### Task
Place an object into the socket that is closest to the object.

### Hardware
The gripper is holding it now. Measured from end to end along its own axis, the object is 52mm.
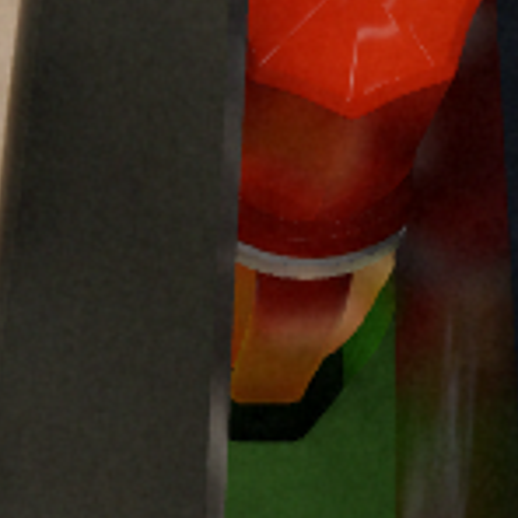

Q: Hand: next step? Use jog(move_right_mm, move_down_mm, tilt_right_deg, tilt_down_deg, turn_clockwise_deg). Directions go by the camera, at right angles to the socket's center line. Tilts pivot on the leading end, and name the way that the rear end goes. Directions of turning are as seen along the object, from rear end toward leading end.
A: jog(0.1, 0.2, 1, -2, 0)
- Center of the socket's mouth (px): x=262, y=287
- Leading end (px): x=264, y=271
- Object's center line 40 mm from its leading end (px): x=321, y=87
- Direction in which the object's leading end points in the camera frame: [-0.04, 0.33, 0.94]

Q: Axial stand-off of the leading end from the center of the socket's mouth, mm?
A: Unclear when looking along the axis: roughly 0 to 9 mm. A side view would help.
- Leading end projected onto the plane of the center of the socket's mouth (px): x=260, y=283
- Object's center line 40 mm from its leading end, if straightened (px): x=332, y=52
